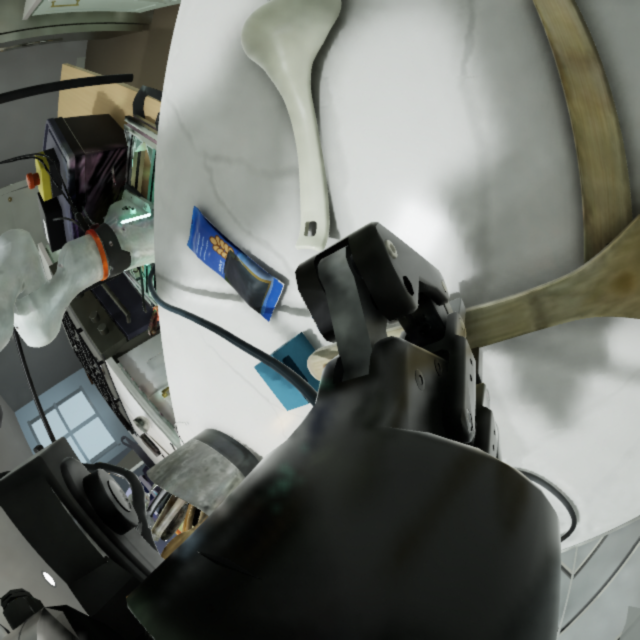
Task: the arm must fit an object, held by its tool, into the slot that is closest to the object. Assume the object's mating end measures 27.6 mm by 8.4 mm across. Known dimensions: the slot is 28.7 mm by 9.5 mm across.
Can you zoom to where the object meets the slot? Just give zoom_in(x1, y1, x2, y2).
zoom_in(250, 320, 350, 420)
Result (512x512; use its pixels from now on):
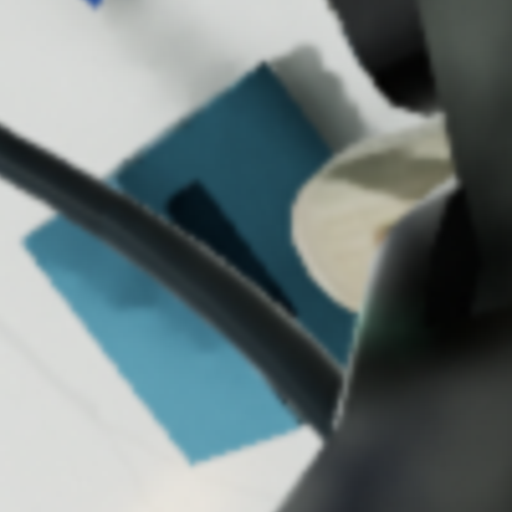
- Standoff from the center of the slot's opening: 24.4 mm
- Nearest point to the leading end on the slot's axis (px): [315, 217]
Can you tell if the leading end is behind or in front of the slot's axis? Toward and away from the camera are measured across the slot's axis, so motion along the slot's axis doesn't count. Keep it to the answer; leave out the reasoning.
In front
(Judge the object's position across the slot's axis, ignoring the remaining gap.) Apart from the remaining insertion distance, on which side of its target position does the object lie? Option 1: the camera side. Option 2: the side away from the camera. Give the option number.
1
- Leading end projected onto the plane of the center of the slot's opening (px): [230, 291]
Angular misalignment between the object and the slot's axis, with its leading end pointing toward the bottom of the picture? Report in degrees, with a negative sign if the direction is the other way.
-10
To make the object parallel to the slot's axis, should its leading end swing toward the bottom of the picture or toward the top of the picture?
Down
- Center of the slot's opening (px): [231, 261]
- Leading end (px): [315, 249]
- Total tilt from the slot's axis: 11 deg
